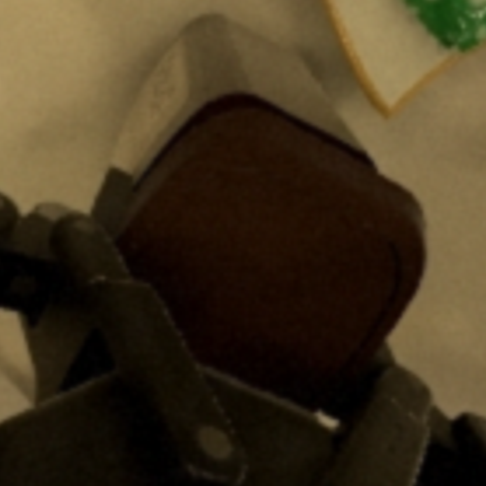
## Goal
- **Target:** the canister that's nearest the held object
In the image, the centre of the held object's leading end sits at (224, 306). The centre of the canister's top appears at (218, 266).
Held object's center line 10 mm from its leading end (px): (223, 331)
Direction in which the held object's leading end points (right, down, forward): [0.12, -0.59, 0.80]
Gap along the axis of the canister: 18.2 mm
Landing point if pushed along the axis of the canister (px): (219, 267)
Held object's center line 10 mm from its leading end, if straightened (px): (228, 331)

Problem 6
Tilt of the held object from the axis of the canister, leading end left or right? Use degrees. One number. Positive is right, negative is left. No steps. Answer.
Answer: 7

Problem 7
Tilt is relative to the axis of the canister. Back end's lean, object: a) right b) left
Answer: b
